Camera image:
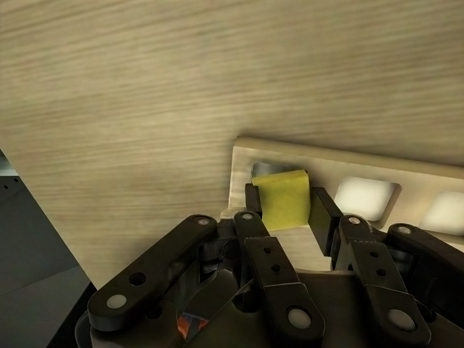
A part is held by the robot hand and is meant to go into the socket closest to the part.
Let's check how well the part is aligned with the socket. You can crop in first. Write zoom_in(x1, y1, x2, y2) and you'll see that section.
zoom_in(200, 110, 340, 250)
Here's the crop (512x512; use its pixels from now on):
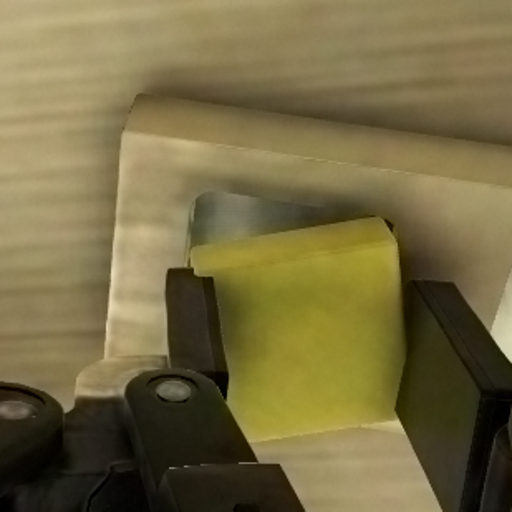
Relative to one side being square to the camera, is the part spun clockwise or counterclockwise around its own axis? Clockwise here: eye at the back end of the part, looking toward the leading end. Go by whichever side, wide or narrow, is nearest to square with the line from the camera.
Clockwise
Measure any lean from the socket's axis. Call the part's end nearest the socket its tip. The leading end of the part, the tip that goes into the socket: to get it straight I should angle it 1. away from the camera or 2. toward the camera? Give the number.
2
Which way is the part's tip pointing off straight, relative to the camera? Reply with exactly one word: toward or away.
away
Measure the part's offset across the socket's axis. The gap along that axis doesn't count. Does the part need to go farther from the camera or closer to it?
Farther from the camera, by 2 mm.
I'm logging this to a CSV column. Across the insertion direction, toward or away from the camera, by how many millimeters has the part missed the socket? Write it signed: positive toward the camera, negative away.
2
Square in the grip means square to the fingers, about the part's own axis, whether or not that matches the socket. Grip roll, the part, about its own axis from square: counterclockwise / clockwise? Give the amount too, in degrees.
Counterclockwise, 13 deg
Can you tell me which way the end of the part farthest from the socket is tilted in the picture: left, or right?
Right
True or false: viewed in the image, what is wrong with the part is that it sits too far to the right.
True
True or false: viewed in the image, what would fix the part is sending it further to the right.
False
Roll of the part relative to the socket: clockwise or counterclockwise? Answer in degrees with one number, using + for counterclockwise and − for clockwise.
15
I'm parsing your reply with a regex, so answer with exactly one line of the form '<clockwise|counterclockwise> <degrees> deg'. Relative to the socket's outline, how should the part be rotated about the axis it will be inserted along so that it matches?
clockwise 15 deg
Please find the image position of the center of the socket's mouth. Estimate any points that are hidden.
(280, 294)
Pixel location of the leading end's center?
(296, 317)
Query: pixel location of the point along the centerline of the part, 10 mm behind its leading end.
(306, 346)
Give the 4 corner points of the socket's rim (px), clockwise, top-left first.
(193, 187), (404, 221), (360, 391), (171, 358)
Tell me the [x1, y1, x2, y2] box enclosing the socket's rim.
[171, 187, 404, 391]
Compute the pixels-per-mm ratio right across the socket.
6.0
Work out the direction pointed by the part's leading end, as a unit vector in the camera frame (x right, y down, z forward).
[0.00, -0.38, 0.92]
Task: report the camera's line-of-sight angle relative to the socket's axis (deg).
37 deg
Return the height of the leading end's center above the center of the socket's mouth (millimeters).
8 mm
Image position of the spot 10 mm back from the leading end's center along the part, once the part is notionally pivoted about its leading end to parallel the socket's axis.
(292, 357)
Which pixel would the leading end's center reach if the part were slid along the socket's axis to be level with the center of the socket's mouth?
(299, 288)
